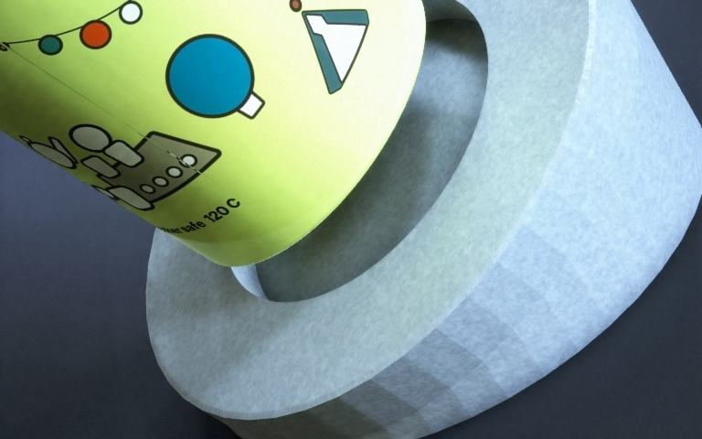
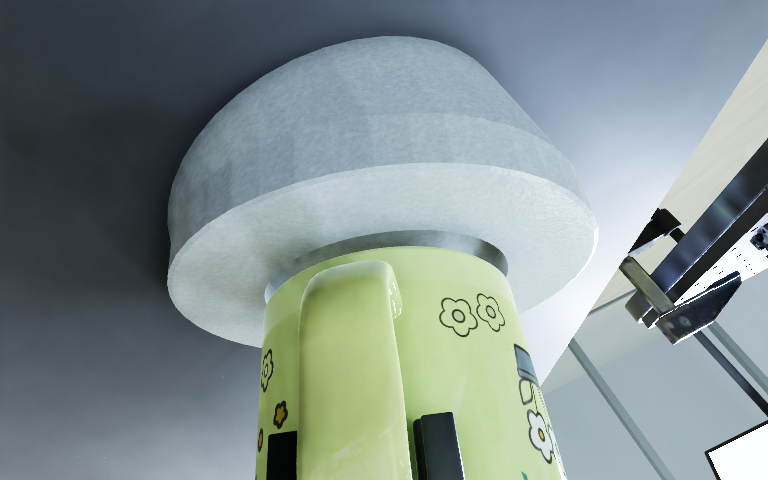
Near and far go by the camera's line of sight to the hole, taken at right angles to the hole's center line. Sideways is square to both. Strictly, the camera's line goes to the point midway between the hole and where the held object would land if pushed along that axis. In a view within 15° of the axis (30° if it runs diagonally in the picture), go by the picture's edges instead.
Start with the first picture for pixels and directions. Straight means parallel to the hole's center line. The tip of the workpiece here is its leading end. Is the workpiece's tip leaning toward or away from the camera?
It's leaning toward the camera.
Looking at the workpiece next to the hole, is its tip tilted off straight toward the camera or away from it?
Its tip is tilted off toward the camera.
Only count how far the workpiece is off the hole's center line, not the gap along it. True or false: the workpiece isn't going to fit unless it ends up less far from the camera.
True
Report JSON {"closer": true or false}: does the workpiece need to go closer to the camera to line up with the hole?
{"closer": true}
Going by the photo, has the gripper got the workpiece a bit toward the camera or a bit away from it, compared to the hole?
A bit away from the camera, 5.8 mm.
